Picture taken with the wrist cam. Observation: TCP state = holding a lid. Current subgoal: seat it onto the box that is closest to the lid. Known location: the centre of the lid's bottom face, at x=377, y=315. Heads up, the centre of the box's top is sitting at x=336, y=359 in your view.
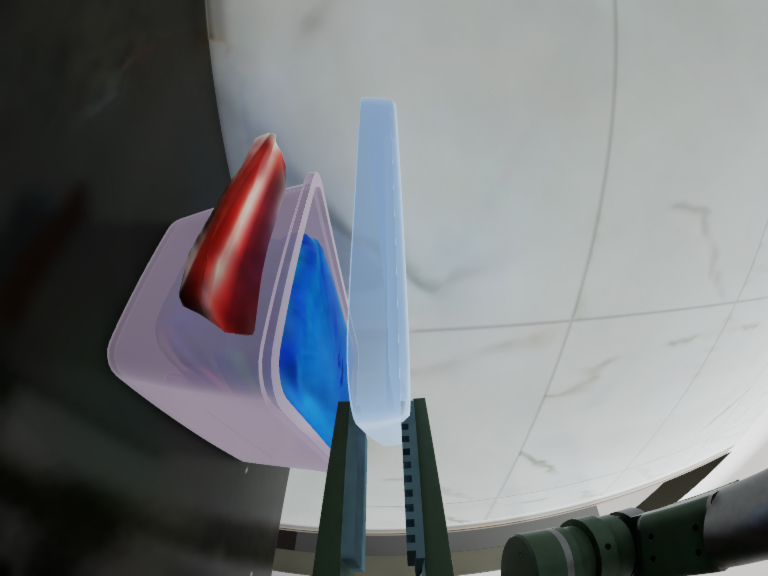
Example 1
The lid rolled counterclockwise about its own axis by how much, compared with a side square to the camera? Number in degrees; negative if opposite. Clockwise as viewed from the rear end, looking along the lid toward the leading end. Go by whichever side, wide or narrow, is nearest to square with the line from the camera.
-24
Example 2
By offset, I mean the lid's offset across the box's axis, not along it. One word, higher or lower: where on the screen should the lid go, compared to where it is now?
lower
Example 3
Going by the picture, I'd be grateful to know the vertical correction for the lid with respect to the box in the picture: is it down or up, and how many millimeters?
Down, 24 mm
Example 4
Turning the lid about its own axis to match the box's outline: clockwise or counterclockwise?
Clockwise
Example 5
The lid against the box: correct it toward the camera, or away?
away
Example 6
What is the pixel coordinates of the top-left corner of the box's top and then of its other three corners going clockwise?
x=317, y=159, x=359, y=348, x=355, y=485, x=264, y=391
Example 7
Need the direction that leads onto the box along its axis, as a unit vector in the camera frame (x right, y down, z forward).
[-1.00, 0.05, 0.04]
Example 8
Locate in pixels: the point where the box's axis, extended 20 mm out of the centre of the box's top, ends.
x=370, y=358
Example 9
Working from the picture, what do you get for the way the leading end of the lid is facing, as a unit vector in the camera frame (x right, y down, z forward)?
[-1.00, 0.03, 0.04]
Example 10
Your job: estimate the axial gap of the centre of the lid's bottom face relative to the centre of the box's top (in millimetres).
26 mm
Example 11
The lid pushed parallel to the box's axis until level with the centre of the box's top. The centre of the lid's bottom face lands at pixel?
x=330, y=317
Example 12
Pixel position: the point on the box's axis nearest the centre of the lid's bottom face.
x=380, y=357
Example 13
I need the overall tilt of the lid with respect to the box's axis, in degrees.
1°
